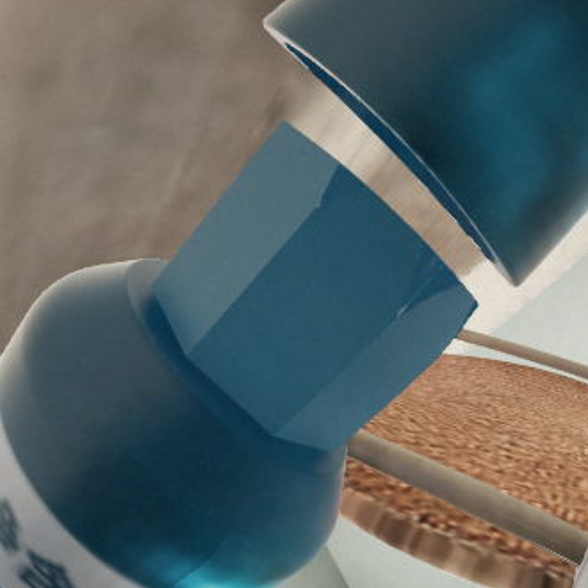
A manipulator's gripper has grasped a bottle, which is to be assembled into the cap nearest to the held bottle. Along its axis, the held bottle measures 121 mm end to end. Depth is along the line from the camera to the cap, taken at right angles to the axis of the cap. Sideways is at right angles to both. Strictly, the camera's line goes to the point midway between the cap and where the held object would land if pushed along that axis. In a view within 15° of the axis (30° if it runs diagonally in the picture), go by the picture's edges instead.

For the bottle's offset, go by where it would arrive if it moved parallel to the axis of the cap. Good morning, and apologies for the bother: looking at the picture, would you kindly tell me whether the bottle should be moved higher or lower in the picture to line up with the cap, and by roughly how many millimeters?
Higher, by 3.1 mm
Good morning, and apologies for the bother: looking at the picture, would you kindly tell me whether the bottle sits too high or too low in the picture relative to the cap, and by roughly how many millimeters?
Too low, by 3.1 mm
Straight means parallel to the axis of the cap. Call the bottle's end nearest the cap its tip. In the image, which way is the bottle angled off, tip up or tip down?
Tip up
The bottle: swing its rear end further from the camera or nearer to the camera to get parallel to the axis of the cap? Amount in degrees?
Further, 5°
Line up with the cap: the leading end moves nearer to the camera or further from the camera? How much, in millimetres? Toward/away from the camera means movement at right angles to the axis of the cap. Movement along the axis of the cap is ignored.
Hard to tell from this view: probably between 5.0 mm nearer and 8.0 mm further. I'd look again from closer, or from another side.
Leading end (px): (384, 207)
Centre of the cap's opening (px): (396, 148)
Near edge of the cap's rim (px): (398, 137)
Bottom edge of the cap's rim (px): (494, 264)
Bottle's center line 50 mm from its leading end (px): (92, 514)
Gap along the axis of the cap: 4.6 mm
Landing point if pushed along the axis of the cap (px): (420, 174)
